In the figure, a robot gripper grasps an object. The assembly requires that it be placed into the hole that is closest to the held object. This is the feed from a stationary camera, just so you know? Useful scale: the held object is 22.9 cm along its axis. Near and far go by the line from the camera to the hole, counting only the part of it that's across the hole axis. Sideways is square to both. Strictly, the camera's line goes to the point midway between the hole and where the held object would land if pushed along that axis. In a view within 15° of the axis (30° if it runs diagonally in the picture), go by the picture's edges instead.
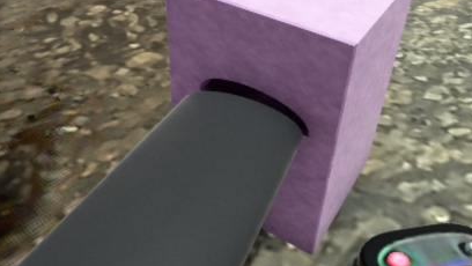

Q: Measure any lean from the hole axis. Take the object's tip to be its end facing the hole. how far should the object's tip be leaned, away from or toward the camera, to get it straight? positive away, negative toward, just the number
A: -12.4°
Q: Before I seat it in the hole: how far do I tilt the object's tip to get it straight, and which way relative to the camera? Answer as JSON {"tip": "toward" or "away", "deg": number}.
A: {"tip": "toward", "deg": 12.4}
